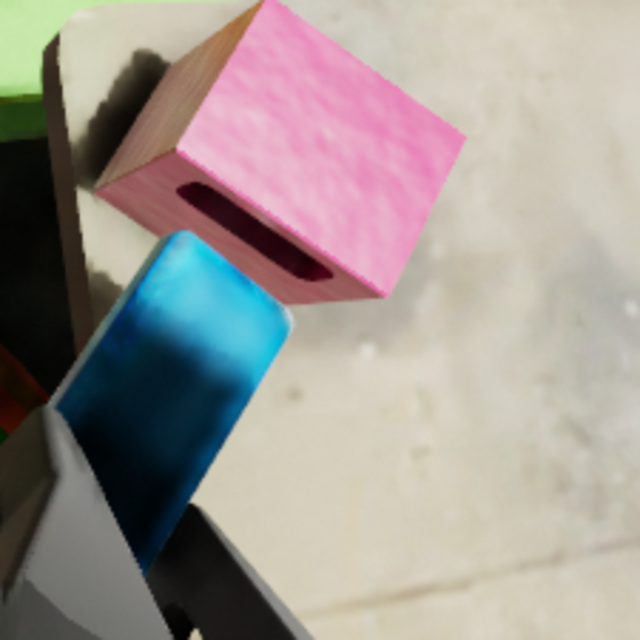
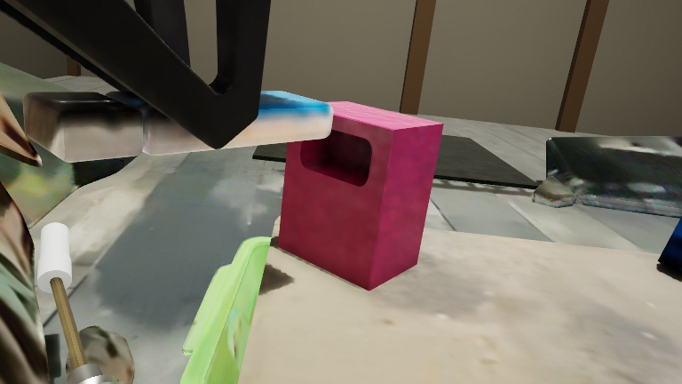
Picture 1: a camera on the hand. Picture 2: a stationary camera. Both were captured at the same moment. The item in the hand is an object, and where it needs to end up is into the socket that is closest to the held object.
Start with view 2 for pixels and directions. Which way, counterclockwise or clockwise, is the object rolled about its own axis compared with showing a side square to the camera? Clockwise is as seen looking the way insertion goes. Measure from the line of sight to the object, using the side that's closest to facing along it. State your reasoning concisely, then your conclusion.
Across its leading end, its midline runs from (306, 129) to (309, 97)
Square to the camera, that would run from (308, 129) to (306, 97)
So it's rolled about 14° clockwise
So: clockwise
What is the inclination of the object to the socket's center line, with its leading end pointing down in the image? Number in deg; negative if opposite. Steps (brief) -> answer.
Leading end at (307, 113)
50 mm back along its center line: (162, 120)
If it were straight, that would be at (169, 122)
The difference has a component of 3.1 px up in the image
At about 4.19 px/mm, that's 3.1 / 4.19 = 0.7 mm
Its rear end leans asin(0.7 / 50) = 1° that way, so its leading end points down in the image
So: 1
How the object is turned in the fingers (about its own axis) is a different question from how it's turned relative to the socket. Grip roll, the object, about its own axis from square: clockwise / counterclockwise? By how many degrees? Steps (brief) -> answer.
Across its leading end, its midline runs from (306, 129) to (309, 97)
Square in the fingers, that would run from (304, 128) to (311, 98)
So it's rolled about 8° counterclockwise
So: counterclockwise, 8°
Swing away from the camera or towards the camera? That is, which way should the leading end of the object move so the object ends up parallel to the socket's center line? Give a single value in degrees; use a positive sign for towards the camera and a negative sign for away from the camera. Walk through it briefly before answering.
If it were straight, the object would be seen about 42° from end-on
It's seen about 45° from end-on
Its rear end leans 45 - 42 = 3° away from the camera, so its leading end points towards the camera
So: -3
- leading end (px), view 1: (233, 271)
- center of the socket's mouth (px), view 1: (253, 232)
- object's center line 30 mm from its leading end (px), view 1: (129, 434)
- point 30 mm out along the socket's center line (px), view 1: (169, 385)
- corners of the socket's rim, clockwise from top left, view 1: (169, 190), (199, 178), (342, 277), (302, 282)
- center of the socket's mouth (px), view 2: (333, 154)
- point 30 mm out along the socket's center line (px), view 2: (270, 164)
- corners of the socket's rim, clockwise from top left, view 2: (303, 121), (373, 140), (366, 189), (299, 166)
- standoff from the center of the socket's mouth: 11.3 mm
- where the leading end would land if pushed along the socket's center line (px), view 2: (330, 112)
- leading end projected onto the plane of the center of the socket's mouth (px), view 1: (265, 212)
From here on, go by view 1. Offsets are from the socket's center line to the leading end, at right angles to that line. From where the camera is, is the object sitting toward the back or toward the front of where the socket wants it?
front
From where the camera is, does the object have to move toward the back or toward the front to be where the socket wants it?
back
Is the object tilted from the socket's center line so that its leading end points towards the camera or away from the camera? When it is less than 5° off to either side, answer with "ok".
ok
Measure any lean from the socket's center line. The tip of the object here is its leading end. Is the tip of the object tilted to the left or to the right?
The tip is tilted to the right.
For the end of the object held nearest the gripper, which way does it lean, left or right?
left
